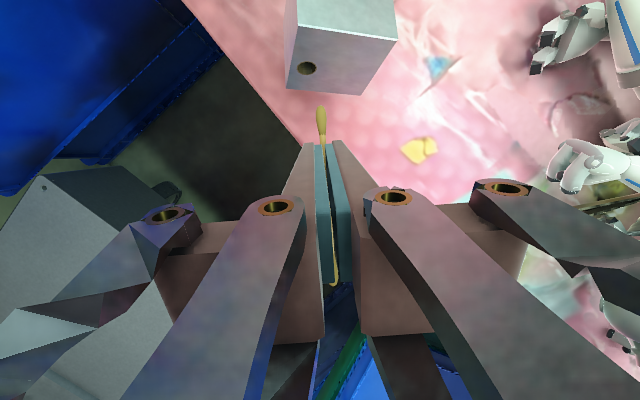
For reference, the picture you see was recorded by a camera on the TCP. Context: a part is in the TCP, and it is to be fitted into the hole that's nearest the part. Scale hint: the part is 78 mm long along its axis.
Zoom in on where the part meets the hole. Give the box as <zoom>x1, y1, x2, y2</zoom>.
<zoom>250, 20, 420, 190</zoom>
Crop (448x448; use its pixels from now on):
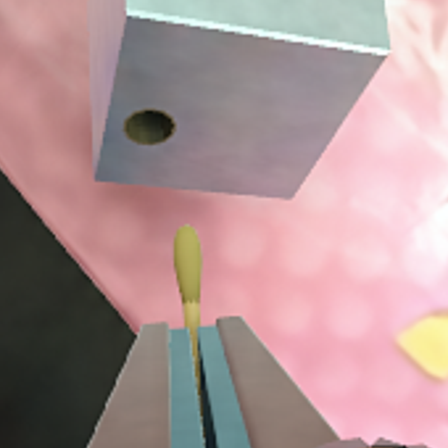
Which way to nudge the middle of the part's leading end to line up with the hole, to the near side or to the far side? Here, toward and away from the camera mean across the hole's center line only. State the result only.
Far side
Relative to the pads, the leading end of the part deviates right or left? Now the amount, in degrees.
0°
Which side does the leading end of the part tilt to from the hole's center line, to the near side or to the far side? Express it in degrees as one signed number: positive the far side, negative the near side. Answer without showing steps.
-7
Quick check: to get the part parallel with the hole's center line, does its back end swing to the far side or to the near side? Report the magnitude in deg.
Near side, 7°
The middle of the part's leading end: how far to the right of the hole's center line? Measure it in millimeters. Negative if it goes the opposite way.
5.2
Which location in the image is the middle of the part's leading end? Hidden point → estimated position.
(185, 226)
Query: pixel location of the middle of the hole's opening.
(149, 127)
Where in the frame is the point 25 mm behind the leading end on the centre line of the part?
(196, 373)
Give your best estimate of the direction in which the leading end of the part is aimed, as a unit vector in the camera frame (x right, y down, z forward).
[-0.07, -0.99, 0.07]
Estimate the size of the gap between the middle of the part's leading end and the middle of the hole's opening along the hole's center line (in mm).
21.4 mm
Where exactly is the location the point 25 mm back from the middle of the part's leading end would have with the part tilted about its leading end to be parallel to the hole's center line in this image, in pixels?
(194, 368)
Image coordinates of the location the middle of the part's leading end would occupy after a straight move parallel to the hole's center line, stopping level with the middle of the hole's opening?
(178, 113)
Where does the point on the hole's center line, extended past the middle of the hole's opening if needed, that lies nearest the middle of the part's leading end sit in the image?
(155, 237)
